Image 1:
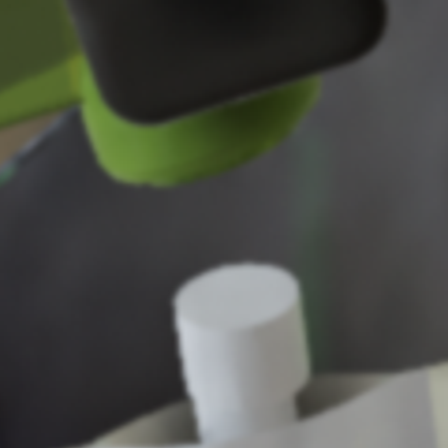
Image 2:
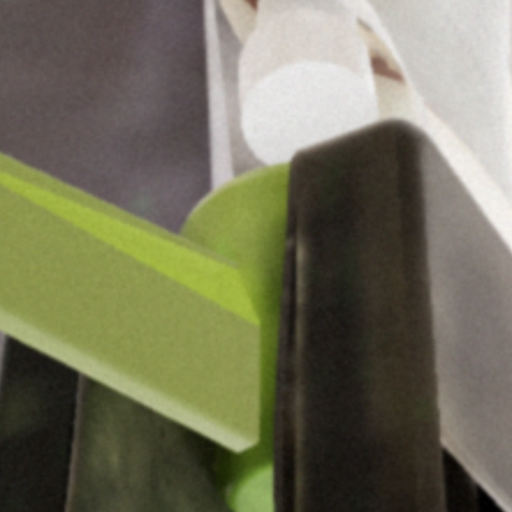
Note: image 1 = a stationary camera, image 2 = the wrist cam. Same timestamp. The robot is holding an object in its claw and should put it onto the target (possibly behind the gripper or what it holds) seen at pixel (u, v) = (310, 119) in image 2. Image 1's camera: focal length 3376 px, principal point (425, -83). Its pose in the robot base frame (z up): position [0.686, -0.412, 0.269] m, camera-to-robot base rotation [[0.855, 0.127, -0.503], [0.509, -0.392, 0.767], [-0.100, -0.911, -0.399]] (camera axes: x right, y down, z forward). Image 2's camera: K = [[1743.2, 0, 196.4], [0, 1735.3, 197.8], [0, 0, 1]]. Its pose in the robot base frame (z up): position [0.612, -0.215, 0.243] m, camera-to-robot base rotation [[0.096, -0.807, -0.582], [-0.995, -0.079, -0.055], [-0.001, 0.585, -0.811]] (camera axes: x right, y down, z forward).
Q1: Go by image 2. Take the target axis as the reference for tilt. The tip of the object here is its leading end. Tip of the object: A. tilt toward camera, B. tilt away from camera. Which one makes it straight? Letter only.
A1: B
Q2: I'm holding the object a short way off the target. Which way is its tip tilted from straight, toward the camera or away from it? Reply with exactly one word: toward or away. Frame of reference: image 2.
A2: toward
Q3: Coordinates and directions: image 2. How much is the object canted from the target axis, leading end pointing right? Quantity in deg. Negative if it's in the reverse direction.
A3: +3
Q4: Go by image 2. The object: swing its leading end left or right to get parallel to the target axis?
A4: Left
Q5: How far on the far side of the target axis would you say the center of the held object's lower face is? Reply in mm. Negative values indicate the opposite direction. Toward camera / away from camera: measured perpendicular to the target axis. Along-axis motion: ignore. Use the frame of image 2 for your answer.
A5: -0.5
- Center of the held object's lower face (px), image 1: (222, 147)
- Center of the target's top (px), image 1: (236, 296)
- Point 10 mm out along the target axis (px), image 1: (220, 183)
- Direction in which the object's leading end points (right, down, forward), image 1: [0.35, 0.91, 0.24]
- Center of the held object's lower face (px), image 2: (315, 223)
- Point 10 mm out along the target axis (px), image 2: (318, 201)
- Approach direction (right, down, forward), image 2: [0.00, -0.58, 0.81]
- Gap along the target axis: 13.0 mm
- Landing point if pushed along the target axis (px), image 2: (305, 114)
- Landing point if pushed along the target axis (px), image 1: (243, 294)
